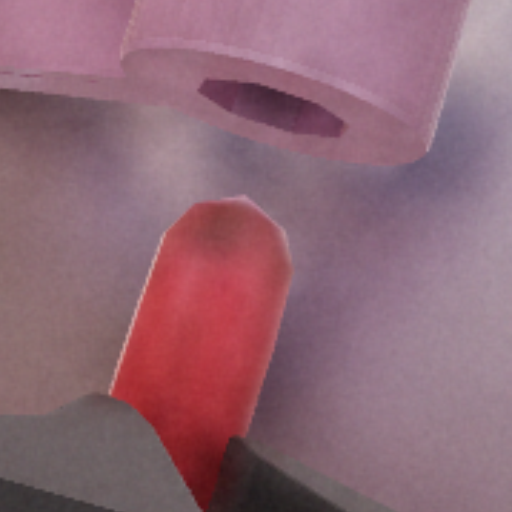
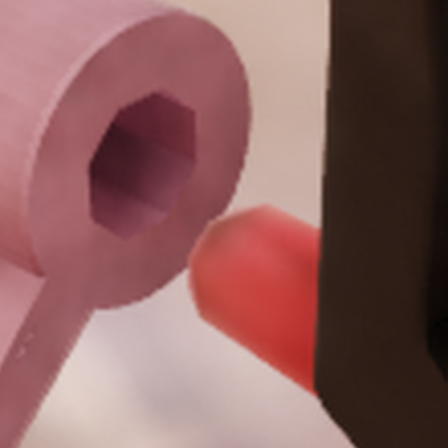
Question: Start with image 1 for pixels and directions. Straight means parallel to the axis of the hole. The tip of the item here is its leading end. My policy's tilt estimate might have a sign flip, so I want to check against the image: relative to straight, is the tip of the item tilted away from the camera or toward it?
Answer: The tip is tilted toward the camera.

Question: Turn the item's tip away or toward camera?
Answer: away

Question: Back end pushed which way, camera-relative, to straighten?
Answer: Toward the camera.

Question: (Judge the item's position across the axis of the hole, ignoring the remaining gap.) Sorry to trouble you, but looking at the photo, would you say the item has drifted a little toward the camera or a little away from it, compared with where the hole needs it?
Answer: away

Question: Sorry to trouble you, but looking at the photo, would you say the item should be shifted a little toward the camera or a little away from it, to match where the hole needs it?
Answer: toward
